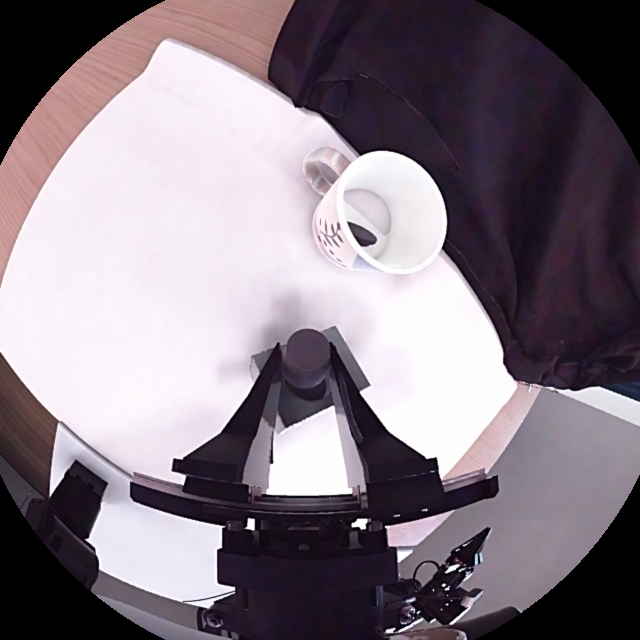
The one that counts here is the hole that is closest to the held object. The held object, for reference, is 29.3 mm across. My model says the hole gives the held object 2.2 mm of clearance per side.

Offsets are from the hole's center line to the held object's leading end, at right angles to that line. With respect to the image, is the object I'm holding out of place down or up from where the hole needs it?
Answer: up

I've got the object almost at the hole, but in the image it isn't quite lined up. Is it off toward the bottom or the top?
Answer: top

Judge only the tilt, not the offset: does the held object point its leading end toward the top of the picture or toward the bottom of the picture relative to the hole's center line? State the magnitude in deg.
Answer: up, 9°

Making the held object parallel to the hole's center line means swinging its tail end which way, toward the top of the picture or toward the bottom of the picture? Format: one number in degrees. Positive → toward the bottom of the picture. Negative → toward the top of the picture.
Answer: -9

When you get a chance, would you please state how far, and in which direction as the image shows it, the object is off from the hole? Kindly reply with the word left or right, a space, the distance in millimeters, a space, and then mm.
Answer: left 5 mm

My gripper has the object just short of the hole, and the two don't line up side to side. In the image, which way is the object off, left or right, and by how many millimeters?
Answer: Left, 5 mm

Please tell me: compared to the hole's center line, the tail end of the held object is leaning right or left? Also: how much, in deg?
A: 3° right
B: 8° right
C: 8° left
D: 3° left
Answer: C

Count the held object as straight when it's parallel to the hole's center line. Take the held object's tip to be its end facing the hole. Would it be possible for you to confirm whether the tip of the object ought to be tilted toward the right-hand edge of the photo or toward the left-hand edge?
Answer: It ought to be tilted toward the left-hand edge.
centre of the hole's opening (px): (310, 375)
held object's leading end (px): (304, 365)
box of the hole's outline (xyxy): [284, 351, 335, 400]
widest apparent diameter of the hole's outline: 53 px
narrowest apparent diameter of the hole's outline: 48 px
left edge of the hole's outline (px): (283, 372)
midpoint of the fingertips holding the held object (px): (304, 347)
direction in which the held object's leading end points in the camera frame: [-0.12, 0.40, 0.91]
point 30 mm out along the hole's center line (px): (323, 356)
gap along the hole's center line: 7 mm
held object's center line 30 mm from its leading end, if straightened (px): (316, 343)
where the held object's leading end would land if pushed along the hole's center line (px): (301, 369)
